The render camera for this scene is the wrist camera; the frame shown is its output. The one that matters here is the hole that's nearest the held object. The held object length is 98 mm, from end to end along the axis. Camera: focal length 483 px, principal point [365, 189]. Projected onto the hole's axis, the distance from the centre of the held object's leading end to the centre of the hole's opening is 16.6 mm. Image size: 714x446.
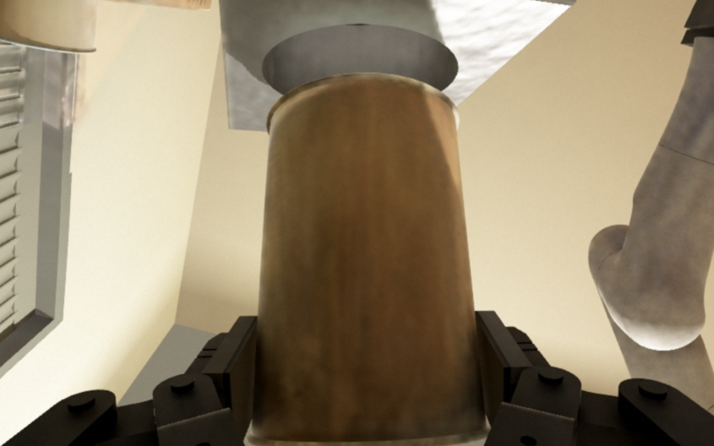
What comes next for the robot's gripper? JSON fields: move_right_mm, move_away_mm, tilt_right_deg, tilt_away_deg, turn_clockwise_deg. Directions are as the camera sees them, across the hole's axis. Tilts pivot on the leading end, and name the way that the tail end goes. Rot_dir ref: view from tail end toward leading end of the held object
{"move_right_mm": -0.7, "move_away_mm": -5.2, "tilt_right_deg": -1, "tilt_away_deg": 9, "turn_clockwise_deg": 0}

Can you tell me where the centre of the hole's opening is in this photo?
[360, 75]

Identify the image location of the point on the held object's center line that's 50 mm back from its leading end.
[367, 266]

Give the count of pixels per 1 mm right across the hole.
2.9

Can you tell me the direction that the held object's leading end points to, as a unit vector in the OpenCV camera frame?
[-0.03, -0.93, 0.36]

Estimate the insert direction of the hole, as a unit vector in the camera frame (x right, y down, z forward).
[-0.01, -0.98, 0.21]

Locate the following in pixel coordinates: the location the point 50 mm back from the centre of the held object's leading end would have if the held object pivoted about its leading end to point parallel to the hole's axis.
[364, 270]

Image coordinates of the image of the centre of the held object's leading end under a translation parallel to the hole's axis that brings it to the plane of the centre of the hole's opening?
[362, 82]
